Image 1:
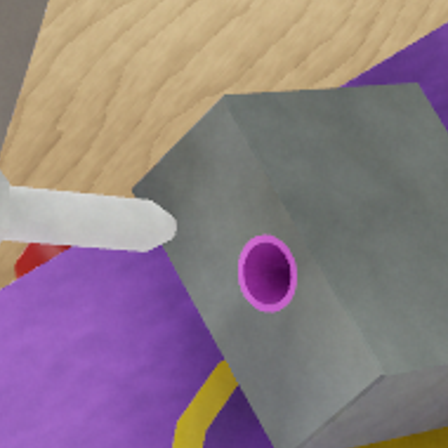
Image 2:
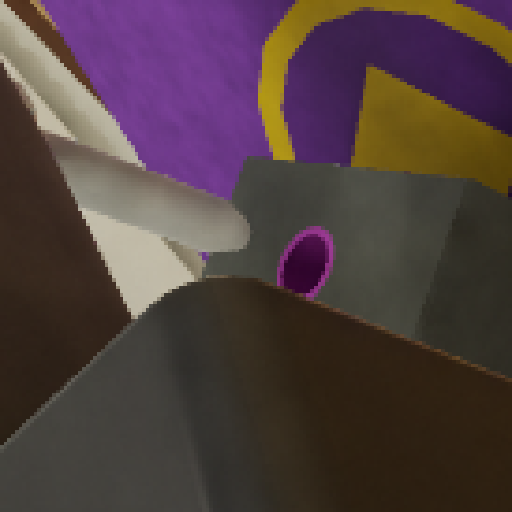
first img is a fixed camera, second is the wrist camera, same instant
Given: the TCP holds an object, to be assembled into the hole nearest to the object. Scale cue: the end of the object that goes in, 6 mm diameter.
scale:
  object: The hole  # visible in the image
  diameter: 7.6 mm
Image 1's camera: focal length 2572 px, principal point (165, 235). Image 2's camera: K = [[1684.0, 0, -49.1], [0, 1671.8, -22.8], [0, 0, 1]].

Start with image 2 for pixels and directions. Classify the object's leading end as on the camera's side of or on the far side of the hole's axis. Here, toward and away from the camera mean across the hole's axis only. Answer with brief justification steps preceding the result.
Image 2: leading end at (242, 235), hole at (304, 265)
Image 1: leading end at (167, 227), hole at (267, 273)
Let g be the gap along the axis, d the offset away from image 2's camera, and s the offset downward in image 2
s ≈ 0.0 mm
In image 2 it looks 7.0 mm out along the axis: 0.82 g + 0.58 d = 7.0
In image 1 it looks -6.9 mm across the axis (down is positive): 0.95 d - 0.32 s = -6.9
Solving: g = 13.7 mm, d = -7.3 mm
Answer: Camera's side
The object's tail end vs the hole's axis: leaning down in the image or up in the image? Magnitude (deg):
Down, 5 degrees
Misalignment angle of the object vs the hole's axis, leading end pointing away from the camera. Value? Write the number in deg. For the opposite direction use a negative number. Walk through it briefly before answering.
If it were straight, the object would be seen about 57° from end-on
It's seen about 50° from end-on
Its tail end leans 57 - 50 = 7° towards the camera, so its leading end points away from the camera
Answer: 7
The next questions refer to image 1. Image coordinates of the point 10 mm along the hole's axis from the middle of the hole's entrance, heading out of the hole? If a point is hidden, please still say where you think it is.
(211, 281)
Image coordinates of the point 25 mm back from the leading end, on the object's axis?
(17, 213)
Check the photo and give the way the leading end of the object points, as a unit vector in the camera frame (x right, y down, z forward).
[0.66, 0.06, 0.75]
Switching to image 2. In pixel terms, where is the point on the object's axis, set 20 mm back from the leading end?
(93, 180)
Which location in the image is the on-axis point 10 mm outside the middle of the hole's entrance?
(235, 232)
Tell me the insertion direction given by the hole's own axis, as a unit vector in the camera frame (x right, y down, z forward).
[0.83, 0.44, 0.35]
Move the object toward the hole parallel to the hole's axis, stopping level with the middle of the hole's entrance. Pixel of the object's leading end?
(340, 284)
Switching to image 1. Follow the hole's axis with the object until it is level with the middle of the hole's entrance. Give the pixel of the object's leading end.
(244, 218)
